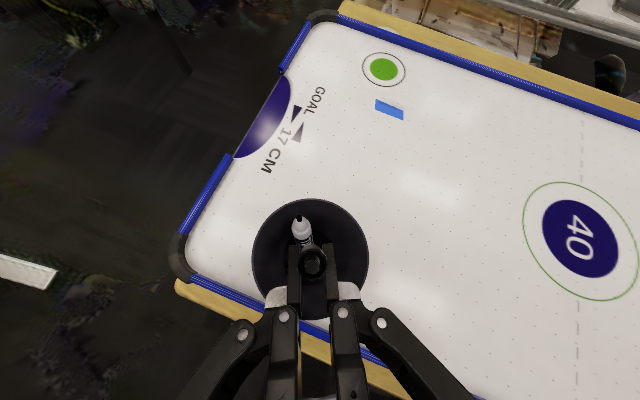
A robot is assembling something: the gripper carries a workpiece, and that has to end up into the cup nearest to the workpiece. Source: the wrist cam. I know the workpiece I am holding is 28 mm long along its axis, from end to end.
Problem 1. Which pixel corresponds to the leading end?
(311, 255)
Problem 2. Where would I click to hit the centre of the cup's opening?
(311, 254)
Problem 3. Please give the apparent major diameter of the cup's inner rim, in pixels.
118 px
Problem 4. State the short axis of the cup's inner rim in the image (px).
112 px
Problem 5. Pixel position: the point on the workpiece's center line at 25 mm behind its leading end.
(312, 265)
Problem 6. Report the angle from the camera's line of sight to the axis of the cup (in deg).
2°
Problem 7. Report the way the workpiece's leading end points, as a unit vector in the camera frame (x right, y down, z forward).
[-0.06, 0.03, 1.00]
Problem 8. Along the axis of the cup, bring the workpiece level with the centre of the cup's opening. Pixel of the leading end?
(311, 255)
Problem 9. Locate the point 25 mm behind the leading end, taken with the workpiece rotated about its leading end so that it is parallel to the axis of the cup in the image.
(312, 254)
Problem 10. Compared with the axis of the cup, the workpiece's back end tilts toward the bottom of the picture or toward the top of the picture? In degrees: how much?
Down, 15°
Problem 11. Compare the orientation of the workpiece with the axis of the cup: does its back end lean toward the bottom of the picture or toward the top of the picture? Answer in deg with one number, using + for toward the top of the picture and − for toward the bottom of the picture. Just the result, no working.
-15
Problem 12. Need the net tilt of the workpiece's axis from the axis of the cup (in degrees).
15°
